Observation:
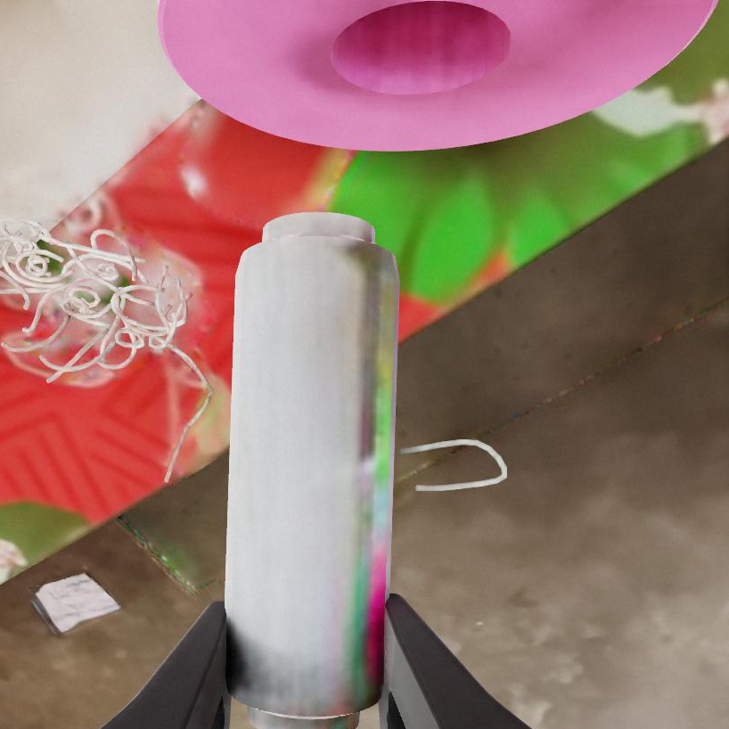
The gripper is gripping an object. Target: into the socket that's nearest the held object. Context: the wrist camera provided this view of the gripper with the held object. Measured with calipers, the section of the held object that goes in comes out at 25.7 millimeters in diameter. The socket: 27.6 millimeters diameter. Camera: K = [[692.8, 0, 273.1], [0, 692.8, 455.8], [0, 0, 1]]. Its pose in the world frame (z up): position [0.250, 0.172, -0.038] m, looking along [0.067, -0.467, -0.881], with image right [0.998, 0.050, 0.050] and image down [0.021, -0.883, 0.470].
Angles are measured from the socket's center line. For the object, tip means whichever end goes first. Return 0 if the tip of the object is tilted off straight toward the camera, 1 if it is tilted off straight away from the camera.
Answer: 1
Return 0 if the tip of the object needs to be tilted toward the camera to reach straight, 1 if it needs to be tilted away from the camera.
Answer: 0
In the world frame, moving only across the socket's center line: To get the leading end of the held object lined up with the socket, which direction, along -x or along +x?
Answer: +x
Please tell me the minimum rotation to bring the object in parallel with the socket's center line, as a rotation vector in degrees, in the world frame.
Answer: [3, 0, 1]
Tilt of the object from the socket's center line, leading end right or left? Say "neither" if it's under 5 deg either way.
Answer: neither
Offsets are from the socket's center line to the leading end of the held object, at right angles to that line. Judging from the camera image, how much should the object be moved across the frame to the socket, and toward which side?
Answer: 14.8 mm toward the right
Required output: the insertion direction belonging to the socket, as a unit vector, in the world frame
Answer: [0.00, 0.91, -0.42]
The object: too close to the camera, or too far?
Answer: Too close
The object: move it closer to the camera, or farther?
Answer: Farther
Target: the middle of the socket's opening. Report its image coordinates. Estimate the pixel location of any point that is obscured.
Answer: (418, 53)
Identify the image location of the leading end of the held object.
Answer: (318, 231)
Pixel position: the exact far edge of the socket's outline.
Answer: (412, 94)
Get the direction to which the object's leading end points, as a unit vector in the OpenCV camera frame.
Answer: [0.03, -1.00, 0.01]
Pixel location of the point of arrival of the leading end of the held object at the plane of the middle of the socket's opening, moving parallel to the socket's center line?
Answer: (323, 47)
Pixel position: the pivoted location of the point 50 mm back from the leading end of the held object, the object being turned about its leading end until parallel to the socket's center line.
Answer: (310, 545)
